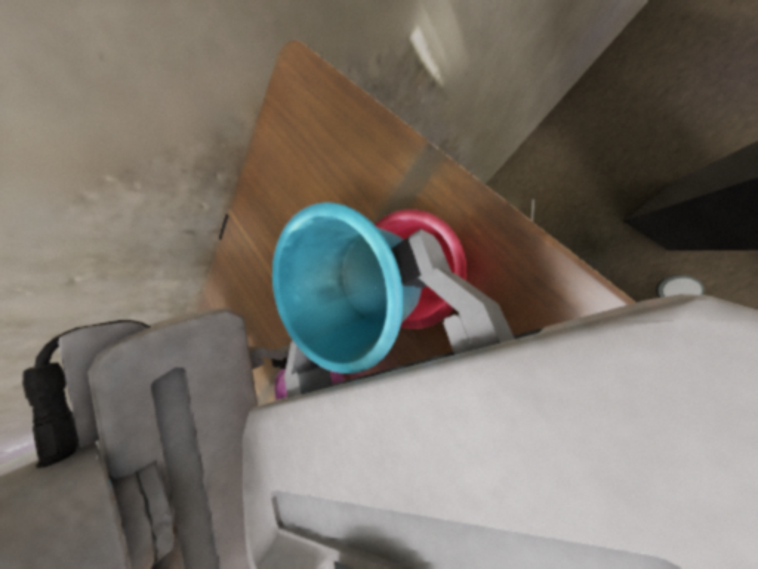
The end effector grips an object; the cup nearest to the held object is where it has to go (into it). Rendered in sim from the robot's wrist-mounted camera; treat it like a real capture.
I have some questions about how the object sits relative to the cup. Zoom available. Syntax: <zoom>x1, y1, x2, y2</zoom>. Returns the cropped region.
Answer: <zoom>290, 160, 490, 360</zoom>
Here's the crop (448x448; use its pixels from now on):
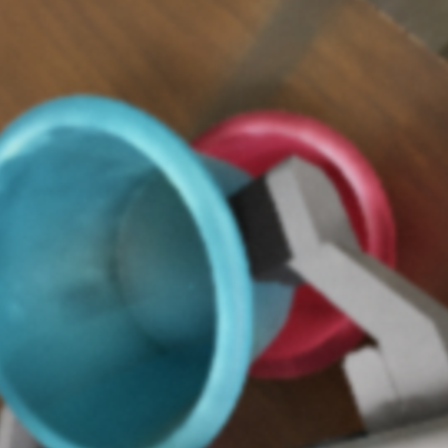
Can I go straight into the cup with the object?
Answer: Not yet. Tilt the object's tail end 2.5° up in the image, pivoting on its leading end. Move the object 2 mm up in the image and 14 mm closer to the camera. Then slide it straight in.
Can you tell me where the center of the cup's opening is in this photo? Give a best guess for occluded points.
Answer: (252, 248)
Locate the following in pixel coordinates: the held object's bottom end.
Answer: (198, 264)
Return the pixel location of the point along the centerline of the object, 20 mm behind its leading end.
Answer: (153, 276)
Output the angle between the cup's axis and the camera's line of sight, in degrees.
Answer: 27.1
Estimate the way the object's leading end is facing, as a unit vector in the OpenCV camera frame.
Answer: [0.53, -0.16, 0.83]
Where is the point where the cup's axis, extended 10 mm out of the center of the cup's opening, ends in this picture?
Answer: (234, 251)
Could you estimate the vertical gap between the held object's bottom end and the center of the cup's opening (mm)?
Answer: 6
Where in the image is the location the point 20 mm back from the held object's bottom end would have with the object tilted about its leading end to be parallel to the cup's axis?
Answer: (152, 272)
